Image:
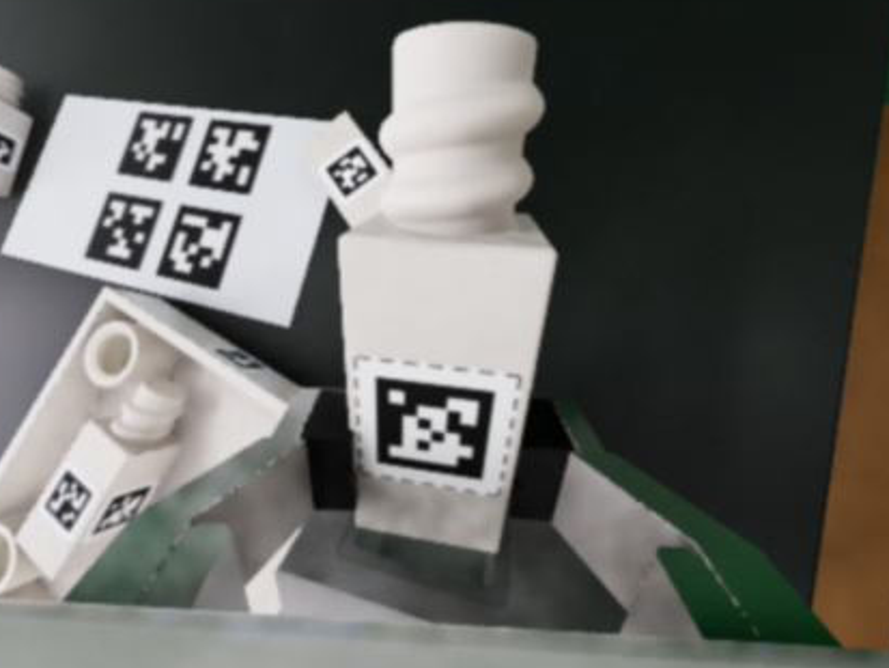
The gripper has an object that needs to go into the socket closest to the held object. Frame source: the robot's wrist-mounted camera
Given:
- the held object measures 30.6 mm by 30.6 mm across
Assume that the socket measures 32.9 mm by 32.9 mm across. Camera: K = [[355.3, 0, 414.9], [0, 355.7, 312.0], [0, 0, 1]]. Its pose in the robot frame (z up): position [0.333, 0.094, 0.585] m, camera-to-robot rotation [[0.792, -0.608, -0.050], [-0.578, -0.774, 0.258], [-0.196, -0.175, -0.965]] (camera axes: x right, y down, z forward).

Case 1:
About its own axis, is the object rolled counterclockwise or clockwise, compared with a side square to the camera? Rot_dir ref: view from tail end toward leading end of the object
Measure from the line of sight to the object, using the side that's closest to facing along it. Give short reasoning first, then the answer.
Across its leading end, its midline runs from (374, 471) to (495, 491)
Square to the camera, that would run from (373, 474) to (495, 488)
So it's rolled about 4° clockwise
So: Clockwise
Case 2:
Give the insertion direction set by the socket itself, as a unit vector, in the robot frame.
[-0.61, -0.57, -0.55]
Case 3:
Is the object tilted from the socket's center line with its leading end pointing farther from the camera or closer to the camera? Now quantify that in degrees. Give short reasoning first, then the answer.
Leading end at (433, 481)
50 mm back along its center line: (446, 290)
If it were straight, that would be at (449, 290)
The difference has a component of 0.5 px closer to the camera
At about 1.9 px/mm, that's 0.5 / 1.9 = 0.3 mm
Its tail end leans asin(0.3 / 50) = 0° that way
So: 0 deg
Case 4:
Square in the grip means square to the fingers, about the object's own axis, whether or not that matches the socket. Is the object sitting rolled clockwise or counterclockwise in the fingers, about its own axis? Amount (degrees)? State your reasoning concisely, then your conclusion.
Across its leading end, its midline runs from (374, 471) to (495, 491)
Square in the fingers, that would run from (372, 478) to (494, 484)
So it's rolled about 8° clockwise
So: Clockwise, 8 deg
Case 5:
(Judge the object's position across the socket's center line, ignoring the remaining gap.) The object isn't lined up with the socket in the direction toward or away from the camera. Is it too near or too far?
Too near
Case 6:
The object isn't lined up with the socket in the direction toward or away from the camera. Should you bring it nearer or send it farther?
Farther
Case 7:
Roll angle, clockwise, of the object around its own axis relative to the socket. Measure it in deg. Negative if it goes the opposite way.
-5
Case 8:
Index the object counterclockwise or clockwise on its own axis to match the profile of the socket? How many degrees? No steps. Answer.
Clockwise, 5 deg
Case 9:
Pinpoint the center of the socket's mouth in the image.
(434, 503)
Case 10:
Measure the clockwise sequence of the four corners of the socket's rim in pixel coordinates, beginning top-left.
(394, 445), (500, 470), (492, 590), (350, 546)
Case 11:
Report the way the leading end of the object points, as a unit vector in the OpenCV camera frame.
[-0.03, 0.91, 0.42]
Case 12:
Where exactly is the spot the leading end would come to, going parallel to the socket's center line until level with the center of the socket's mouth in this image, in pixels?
(430, 513)
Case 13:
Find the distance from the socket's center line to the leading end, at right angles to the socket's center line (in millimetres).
3.0 mm
